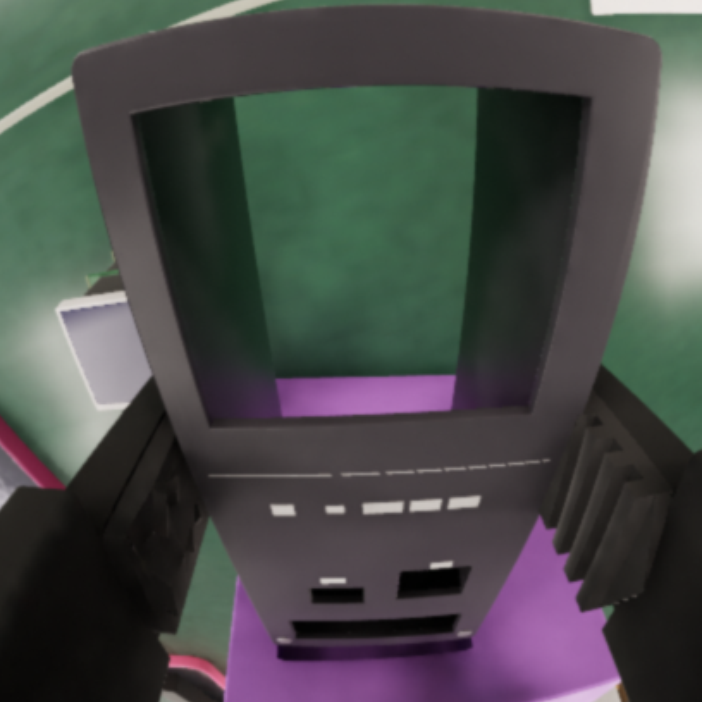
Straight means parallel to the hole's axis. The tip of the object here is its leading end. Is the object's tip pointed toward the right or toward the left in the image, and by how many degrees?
Toward the right, 3°
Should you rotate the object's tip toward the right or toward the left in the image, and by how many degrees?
Toward the left, 3°
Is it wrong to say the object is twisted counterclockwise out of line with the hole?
Yes
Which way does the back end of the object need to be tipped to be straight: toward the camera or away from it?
The back end needs to be tipped away from the camera.
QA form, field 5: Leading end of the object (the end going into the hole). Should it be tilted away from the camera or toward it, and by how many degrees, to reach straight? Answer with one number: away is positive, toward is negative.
-4°
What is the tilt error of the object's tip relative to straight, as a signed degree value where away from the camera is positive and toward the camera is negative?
+4°
